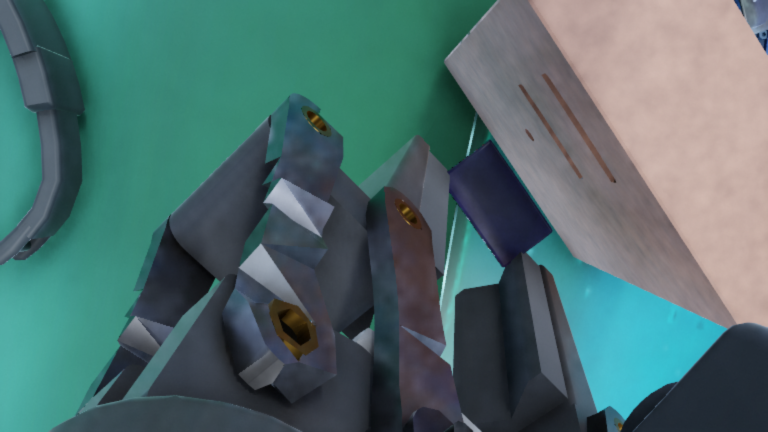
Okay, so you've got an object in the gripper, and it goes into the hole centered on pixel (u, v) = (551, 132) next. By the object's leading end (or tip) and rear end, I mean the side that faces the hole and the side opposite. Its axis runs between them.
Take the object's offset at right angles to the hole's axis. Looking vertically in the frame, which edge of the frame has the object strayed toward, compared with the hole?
The bottom edge
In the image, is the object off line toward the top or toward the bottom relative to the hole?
Toward the bottom
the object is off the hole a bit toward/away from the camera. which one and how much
toward, 8.1 mm
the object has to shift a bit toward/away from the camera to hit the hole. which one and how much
away, 8.1 mm
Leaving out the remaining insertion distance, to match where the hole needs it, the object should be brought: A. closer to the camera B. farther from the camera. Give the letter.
B
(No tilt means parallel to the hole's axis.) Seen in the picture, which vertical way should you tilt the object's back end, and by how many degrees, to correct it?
Up, 2°
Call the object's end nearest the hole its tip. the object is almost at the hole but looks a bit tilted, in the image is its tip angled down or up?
its tip is angled up.
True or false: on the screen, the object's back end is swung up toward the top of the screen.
False
